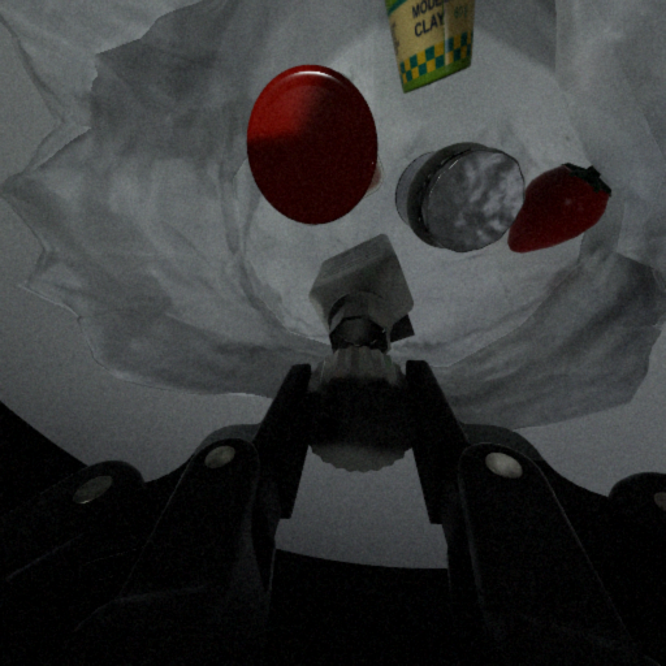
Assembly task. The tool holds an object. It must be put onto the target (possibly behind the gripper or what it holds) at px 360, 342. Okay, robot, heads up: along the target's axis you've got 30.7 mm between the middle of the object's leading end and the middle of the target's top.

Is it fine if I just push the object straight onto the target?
Not yet. Swing the object's tail end 12 deg away from the camera, pivoting on its leading end. Then guide it straight on.
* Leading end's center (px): (357, 391)
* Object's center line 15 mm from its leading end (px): (357, 418)
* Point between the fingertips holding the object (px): (358, 386)
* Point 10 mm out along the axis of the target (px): (360, 355)
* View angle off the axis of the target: 32 deg
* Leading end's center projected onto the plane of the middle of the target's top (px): (358, 342)
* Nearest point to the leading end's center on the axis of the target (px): (359, 391)
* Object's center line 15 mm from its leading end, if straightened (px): (357, 426)
